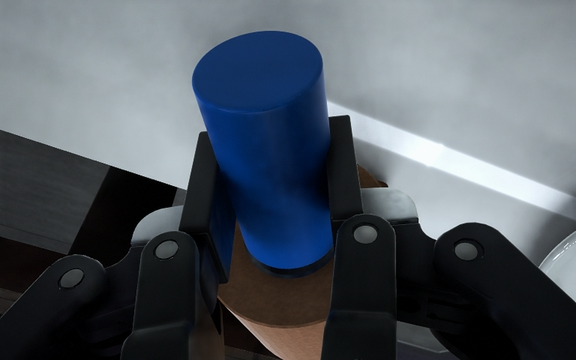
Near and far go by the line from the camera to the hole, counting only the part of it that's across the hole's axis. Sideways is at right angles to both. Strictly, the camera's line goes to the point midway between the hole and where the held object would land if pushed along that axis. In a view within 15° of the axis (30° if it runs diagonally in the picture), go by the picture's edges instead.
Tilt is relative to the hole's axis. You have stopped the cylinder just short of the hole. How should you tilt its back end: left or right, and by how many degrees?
Left, 9.1°
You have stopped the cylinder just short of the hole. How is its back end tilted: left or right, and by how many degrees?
Right, 9.1°
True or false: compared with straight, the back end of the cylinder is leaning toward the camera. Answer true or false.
false
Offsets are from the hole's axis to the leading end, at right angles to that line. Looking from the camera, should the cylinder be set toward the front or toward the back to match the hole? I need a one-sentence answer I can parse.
It should be set toward the back.
